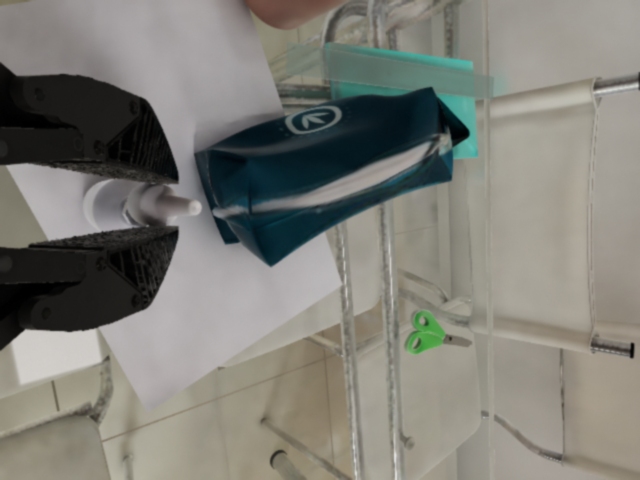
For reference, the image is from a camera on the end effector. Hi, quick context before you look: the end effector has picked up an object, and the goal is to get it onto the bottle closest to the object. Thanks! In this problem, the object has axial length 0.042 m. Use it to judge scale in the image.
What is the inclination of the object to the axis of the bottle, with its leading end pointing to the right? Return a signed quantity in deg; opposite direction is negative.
-15

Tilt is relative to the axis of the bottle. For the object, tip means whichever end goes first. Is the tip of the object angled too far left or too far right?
Too far left
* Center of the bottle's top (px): (141, 212)
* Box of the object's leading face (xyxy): [126, 183, 166, 225]

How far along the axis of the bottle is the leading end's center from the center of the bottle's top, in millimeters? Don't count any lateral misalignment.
Hard to tell from nearly end-on: probably 0 to 21 mm. A look from the side would help.
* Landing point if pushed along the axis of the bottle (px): (141, 203)

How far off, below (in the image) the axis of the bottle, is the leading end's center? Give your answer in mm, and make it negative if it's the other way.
-4.5

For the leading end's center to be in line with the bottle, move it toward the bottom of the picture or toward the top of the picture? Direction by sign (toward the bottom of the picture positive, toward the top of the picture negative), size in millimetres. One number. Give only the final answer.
4.5
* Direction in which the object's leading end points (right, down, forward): [-0.74, -0.09, 0.66]
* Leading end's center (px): (147, 204)

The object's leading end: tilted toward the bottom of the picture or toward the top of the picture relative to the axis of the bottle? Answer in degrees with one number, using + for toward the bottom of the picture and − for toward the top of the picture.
-1

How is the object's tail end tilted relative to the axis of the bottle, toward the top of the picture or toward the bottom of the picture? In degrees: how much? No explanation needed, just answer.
Down, 1°
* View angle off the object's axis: 25°
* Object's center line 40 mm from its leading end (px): (193, 207)
